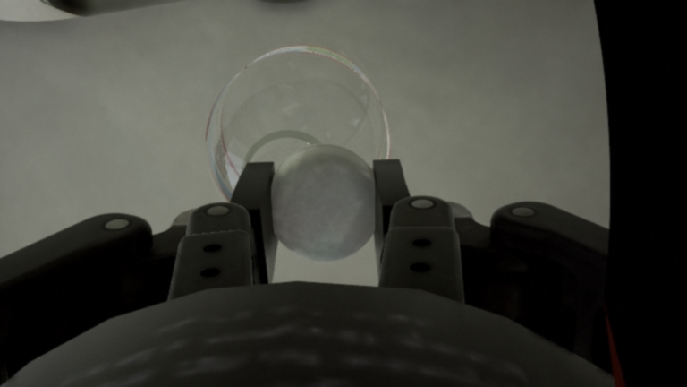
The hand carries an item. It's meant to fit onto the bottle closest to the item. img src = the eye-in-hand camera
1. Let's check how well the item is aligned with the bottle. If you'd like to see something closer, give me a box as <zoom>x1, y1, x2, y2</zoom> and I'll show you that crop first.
<zoom>210, 77, 520, 387</zoom>
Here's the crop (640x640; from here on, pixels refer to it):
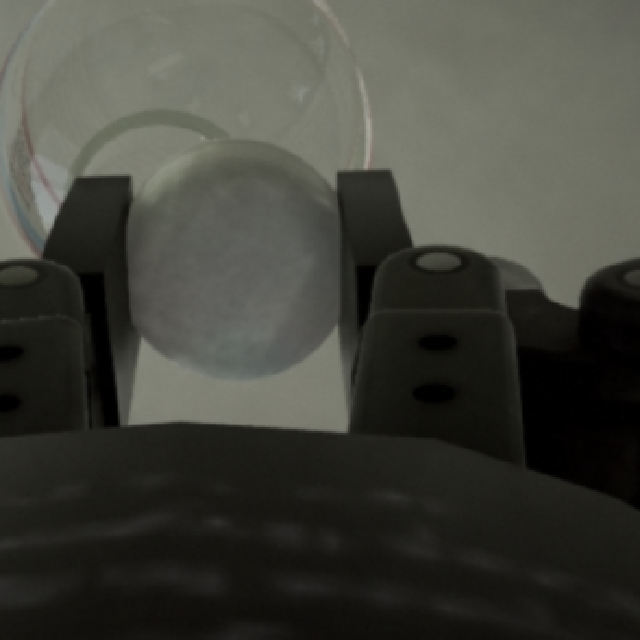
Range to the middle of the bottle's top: 20.1 cm
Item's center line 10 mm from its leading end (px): [234, 271]
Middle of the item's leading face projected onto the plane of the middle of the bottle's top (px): [238, 224]
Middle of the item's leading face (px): [236, 248]
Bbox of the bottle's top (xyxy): [73, 145, 242, 308]
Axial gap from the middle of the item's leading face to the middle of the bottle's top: 0.0118 m
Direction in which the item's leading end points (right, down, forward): [0.00, -0.28, 0.96]
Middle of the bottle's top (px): [157, 228]
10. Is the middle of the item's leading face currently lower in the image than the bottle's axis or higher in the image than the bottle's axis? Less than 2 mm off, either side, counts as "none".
none
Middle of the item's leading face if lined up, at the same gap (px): [151, 252]
